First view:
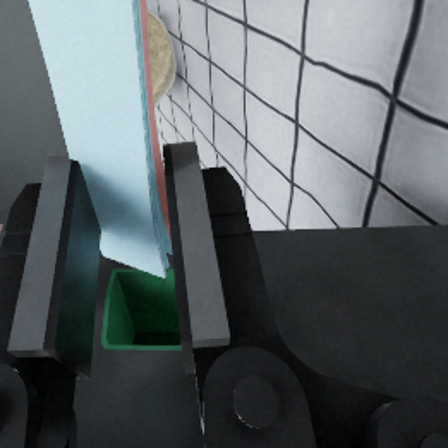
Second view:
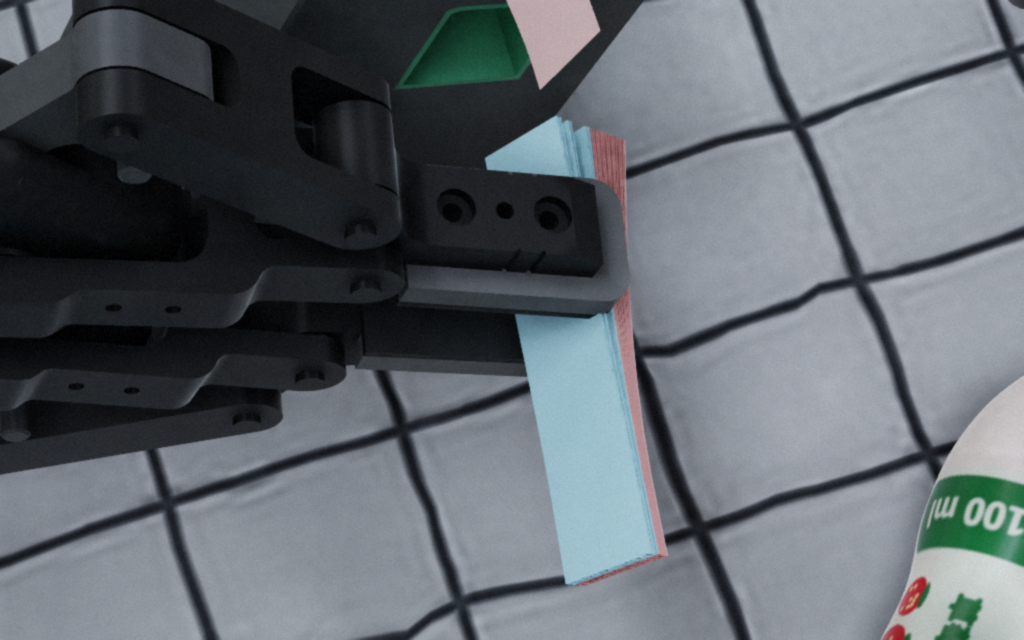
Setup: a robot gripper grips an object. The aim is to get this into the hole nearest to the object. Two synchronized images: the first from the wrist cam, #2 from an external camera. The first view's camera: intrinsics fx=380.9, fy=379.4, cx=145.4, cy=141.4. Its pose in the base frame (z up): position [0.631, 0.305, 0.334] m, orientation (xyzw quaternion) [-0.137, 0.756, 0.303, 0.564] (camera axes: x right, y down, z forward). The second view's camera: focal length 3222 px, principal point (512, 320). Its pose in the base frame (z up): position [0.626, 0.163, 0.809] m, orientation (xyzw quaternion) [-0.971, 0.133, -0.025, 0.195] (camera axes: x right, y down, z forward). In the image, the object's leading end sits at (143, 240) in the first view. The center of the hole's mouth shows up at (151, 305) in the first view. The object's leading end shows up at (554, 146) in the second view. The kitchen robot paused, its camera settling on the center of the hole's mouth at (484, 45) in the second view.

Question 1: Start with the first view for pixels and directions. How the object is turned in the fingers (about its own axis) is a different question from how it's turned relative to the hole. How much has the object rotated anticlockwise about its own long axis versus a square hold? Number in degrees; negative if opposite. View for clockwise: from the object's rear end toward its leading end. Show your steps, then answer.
Across its leading end, its midline runs from (113, 229) to (175, 251)
Square in the fingers, that would run from (110, 242) to (177, 237)
So it's rolled about 25° clockwise
=> -25
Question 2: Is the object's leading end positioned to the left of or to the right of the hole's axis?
right
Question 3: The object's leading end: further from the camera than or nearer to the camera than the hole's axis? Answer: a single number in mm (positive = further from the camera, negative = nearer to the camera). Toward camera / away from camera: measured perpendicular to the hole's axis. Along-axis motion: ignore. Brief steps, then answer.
The first view: leading end at (143, 240), hole at (151, 305)
The second view: leading end at (554, 146), hole at (484, 45)
Let g be the gap along the axis, d the offset away from the first view's camera, and s the offset to the right in the first view
s ≈ 2.0 mm
In the first view it looks 15.8 mm out along the axis: 0.49 g + 0.87 d - 0.02 s = 15.8
In the second view it looks 19.6 mm out along the axis: 0.89 g + 0.12 d + 0.43 s = 19.6
Solving: g = 20.1 mm, d = 6.9 mm
=> 6.9
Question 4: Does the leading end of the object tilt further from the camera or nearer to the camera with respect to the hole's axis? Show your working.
If it were straight, the object would be seen about 38° from end-on
It's seen about 29° from end-on
Its rear end leans 38 - 29 = 9° nearer to the camera, so its leading end points further from the camera
=> further
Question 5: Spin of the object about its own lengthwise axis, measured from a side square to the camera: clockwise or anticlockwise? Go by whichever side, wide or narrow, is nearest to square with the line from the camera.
clockwise
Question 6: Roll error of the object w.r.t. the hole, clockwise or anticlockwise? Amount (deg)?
20° clockwise
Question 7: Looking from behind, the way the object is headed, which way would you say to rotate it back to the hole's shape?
Counterclockwise.
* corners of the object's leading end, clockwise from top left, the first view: (125, 207), (185, 226), (164, 278), (100, 254)
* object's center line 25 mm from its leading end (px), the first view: (130, 183)
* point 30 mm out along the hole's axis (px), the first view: (135, 239)
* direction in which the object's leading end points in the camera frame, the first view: [0.11, 0.67, 0.73]
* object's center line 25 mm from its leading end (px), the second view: (573, 282)
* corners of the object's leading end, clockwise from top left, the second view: (485, 157), (558, 113), (624, 136), (551, 178)
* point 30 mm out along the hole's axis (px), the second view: (533, 201)
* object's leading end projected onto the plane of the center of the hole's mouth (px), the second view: (522, 44)
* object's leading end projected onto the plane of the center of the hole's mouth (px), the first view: (153, 282)
